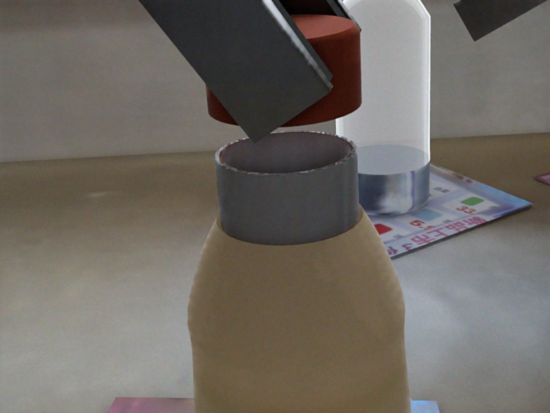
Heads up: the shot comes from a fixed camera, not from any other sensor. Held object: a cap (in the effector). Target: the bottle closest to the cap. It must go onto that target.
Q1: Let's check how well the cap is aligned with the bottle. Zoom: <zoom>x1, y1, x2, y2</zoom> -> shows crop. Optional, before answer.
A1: <zoom>190, 0, 480, 290</zoom>
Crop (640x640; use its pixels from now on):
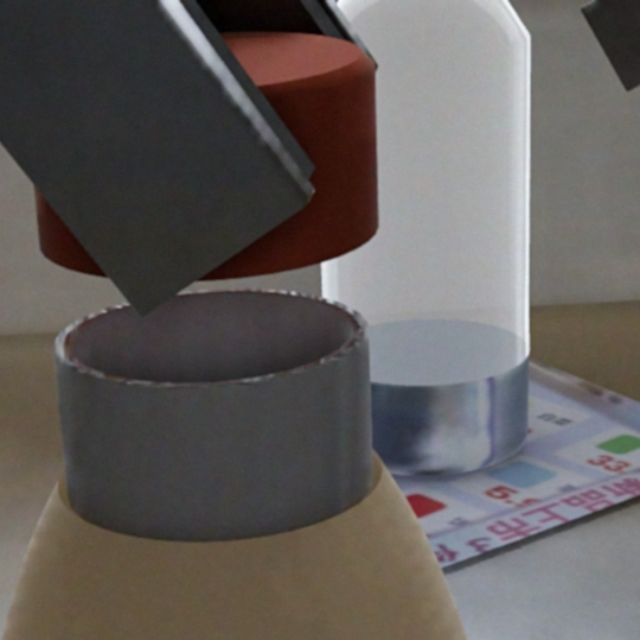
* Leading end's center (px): (208, 231)
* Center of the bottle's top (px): (210, 334)
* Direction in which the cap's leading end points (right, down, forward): [0.06, 0.92, 0.38]
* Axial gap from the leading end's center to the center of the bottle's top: 8.8 mm
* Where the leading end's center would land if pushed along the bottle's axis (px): (213, 303)

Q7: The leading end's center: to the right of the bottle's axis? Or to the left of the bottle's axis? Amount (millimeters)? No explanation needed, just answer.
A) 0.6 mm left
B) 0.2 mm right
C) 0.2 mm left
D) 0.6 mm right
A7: D

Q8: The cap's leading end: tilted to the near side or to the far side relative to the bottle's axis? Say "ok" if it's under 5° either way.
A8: ok

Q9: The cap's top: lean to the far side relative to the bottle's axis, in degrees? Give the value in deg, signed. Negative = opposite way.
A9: 0

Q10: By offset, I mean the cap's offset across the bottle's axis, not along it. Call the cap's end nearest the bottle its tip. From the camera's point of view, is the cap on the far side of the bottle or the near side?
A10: The far side
